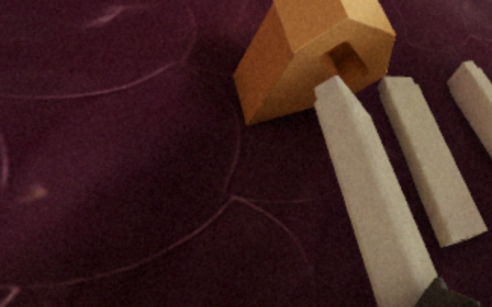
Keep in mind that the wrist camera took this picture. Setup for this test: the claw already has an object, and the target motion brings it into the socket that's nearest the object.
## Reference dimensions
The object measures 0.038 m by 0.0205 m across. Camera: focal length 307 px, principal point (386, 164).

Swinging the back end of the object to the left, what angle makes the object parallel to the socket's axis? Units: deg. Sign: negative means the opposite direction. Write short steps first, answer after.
Leading end at (339, 97)
50 mm back along its center line: (365, 166)
If it were straight, that would be at (368, 170)
The difference has a component of 1.5 px to the left
At about 1.87 px/mm, that's 1.5 / 1.87 = 0.8 mm
Its back end leans asin(0.8 / 50) = 1° that way, so its leading end points to the right
Answer: -1
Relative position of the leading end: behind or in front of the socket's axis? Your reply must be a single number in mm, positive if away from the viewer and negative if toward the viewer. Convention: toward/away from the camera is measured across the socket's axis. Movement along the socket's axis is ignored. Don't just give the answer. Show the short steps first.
Leading end at (339, 97), socket at (345, 65)
Gap along the axis ≈ 29.8 mm
Pushed straight in, it lands at (324, 60)
Its miss has a component of 12.7 px toward the viewer
Scale that way ≈ 1.05 px/mm
Offset = 12.7 / 1.05 = 12.1 mm
Answer: -12.1
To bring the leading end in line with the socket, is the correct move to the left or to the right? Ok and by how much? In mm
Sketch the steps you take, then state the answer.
Leading end at (339, 97), socket at (345, 65)
Gap along the axis ≈ 29.8 mm
Pushed straight in, it lands at (324, 60)
Its miss has a component of 17.8 px to the left
Scale that way ≈ 1.53 px/mm
Offset = 17.8 / 1.53 = 11.6 mm
Answer: 11.6 mm right
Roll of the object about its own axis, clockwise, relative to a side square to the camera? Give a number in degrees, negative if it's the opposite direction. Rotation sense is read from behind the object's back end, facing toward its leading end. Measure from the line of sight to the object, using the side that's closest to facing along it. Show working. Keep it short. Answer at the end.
Across its leading end, its midline runs from (328, 104) to (350, 91)
Square to the camera, that would run from (326, 102) to (352, 93)
So it's rolled about 15° anticlockwise
Answer: -15
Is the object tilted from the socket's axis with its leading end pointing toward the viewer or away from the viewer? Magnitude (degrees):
7 degrees away
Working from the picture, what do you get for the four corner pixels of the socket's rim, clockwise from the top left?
(316, 58), (346, 39), (370, 72), (344, 87)
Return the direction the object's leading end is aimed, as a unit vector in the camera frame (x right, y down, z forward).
[-0.34, -0.82, 0.46]
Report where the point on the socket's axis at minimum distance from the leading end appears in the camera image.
(361, 100)
